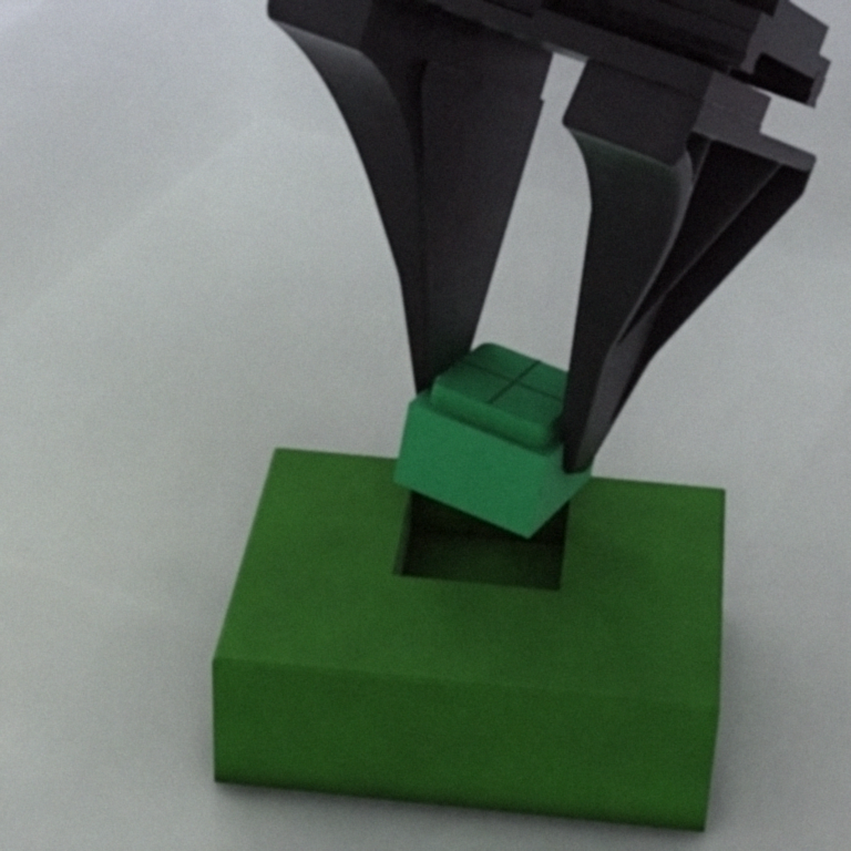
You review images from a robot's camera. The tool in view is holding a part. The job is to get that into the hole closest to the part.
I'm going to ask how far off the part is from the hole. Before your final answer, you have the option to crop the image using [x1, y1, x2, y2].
[310, 320, 680, 690]
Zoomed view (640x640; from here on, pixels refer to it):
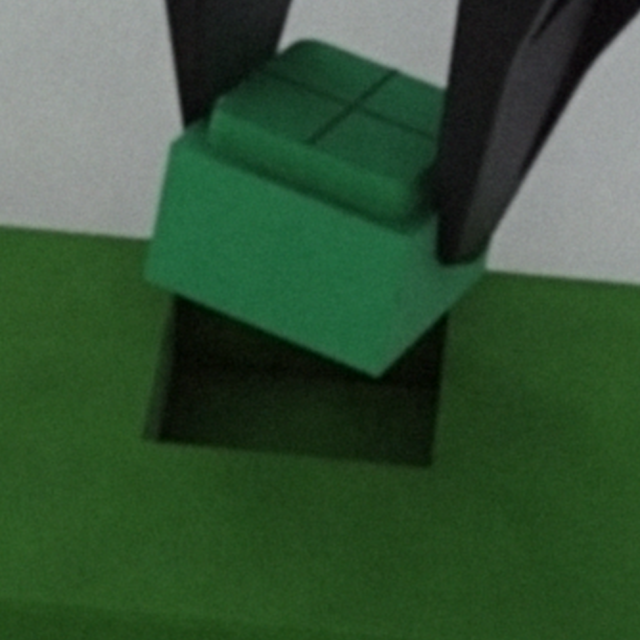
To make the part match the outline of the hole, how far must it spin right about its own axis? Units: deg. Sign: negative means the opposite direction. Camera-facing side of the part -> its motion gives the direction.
+21
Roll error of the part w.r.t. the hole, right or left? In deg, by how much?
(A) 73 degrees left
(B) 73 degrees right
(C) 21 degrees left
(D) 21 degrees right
C
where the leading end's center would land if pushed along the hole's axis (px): (311, 353)
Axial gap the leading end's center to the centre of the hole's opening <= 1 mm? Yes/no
no
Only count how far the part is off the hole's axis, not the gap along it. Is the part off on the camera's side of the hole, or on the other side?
the other side
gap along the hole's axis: 12 mm
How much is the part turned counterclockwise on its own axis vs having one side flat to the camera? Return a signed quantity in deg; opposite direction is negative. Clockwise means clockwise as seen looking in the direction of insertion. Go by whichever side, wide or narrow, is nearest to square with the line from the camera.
-20
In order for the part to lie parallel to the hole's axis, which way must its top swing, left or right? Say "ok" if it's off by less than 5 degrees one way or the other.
left
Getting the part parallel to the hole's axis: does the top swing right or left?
left
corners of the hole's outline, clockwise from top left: (175, 274), (450, 299), (431, 468), (141, 440)
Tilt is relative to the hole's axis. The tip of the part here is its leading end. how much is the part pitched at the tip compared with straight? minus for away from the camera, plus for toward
+5°
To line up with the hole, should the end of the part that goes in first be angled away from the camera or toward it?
away
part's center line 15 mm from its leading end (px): (339, 170)
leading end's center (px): (316, 276)
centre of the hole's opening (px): (299, 368)
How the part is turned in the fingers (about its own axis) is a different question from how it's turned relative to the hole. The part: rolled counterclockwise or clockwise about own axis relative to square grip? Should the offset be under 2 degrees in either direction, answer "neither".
neither
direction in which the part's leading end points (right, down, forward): [-0.17, 0.86, 0.49]
